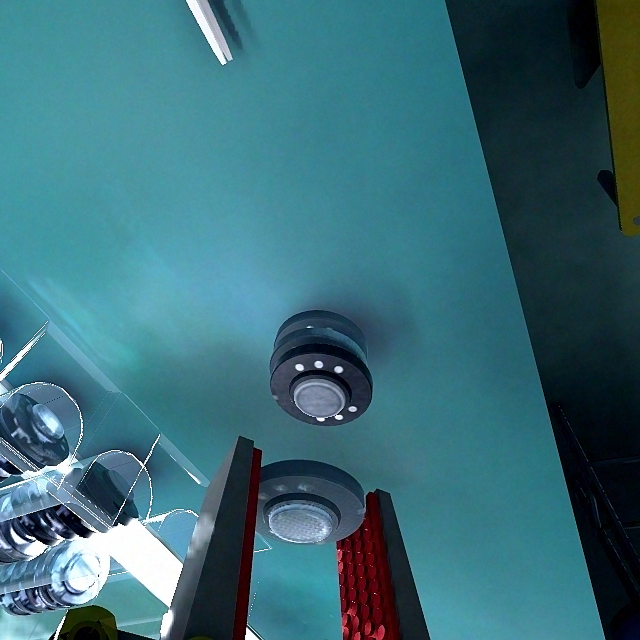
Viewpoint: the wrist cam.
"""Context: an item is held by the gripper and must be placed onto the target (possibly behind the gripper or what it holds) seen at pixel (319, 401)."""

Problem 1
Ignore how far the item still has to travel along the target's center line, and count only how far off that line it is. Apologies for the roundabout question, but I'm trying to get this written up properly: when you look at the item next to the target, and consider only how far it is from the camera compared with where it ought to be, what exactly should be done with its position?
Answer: Move it closer to the camera
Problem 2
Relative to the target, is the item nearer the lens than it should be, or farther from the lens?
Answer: Farther
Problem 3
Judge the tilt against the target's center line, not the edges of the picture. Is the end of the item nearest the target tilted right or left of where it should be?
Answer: left
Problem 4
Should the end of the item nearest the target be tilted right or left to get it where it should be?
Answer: right
